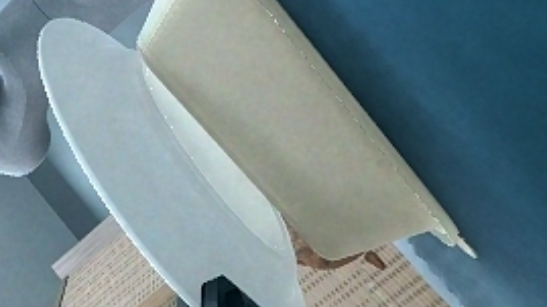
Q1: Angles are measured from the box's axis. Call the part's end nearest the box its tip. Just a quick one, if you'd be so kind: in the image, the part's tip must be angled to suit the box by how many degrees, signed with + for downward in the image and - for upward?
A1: -4°

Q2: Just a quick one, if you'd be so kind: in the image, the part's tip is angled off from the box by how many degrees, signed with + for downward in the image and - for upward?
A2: +4°

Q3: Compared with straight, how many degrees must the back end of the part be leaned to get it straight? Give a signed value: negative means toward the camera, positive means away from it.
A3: -3°

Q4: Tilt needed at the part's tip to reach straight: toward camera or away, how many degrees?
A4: Away, 3°

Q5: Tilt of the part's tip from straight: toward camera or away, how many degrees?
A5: Toward, 3°
